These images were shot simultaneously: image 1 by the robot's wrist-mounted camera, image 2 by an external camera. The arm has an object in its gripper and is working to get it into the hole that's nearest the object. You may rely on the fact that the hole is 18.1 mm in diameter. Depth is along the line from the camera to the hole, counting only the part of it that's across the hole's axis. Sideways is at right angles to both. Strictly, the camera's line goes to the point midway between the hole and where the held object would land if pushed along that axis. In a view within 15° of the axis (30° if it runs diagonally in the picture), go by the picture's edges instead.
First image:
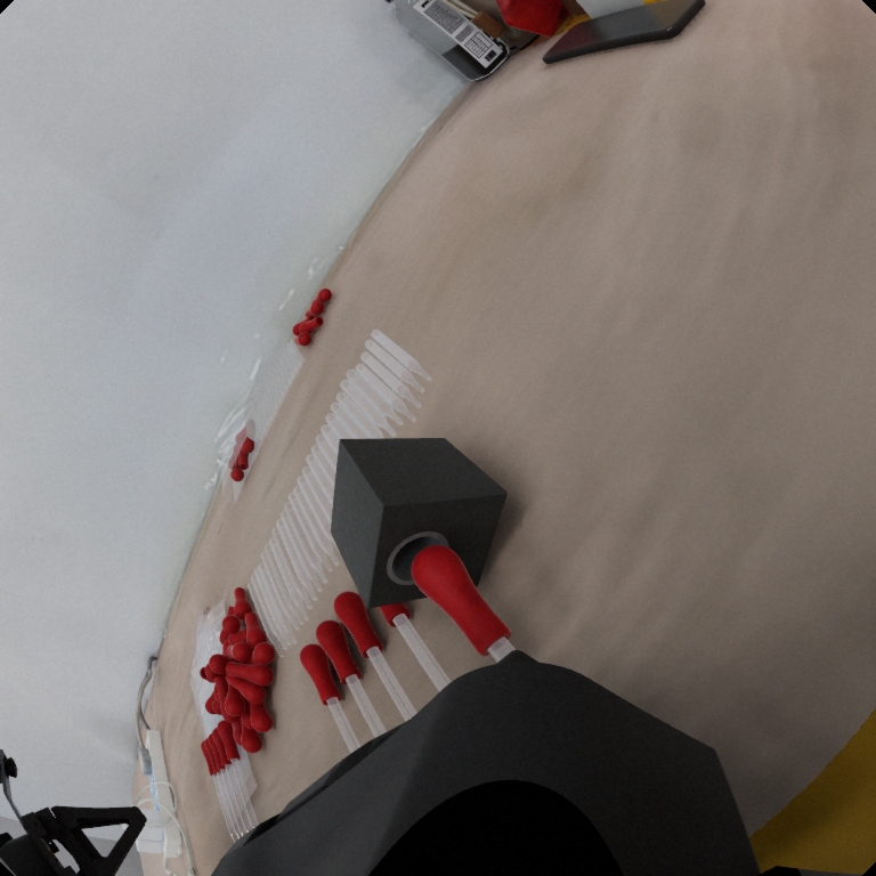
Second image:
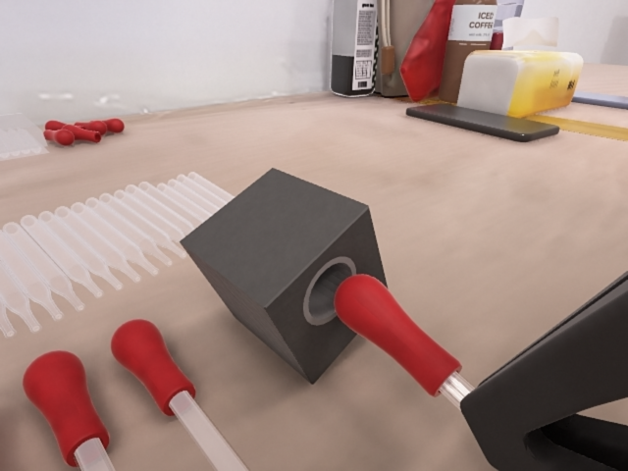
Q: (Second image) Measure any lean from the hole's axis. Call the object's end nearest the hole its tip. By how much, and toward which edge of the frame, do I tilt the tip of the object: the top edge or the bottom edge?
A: 11° toward the bottom edge
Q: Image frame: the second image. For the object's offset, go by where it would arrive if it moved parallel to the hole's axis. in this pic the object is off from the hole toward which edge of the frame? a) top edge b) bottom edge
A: a
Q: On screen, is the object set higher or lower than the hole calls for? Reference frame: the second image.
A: higher
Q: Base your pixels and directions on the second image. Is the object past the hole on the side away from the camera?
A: Yes
